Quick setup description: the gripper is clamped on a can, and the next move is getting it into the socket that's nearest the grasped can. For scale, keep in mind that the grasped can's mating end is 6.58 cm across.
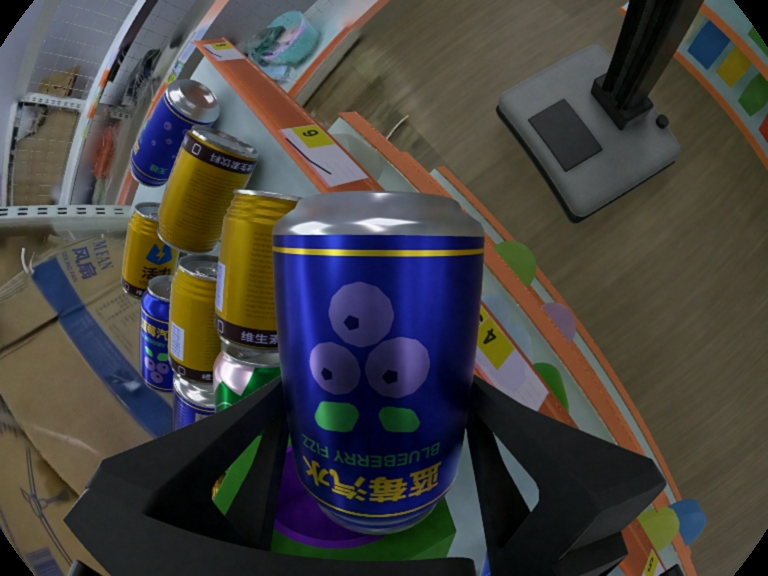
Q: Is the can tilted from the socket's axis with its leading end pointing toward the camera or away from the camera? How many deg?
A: Away, 3°

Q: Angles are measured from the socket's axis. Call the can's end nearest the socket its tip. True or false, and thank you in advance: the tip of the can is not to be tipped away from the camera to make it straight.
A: True

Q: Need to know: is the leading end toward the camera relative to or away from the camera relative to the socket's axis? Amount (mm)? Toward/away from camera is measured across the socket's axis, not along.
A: Toward, 6.1 mm

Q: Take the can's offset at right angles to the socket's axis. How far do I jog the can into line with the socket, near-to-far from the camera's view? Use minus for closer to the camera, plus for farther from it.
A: +6.1 mm

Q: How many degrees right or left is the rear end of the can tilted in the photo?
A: 4° left.

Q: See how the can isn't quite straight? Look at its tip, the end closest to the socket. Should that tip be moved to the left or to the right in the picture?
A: Left
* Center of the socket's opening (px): (332, 485)
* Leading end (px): (377, 486)
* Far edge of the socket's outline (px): (338, 444)
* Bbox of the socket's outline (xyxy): [260, 444, 404, 540]
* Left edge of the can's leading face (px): (315, 485)
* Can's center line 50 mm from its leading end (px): (377, 392)
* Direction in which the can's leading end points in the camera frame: [-0.01, 0.98, 0.19]
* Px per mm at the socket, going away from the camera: 1.4
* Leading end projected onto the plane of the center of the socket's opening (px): (375, 496)
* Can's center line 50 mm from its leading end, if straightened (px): (387, 390)
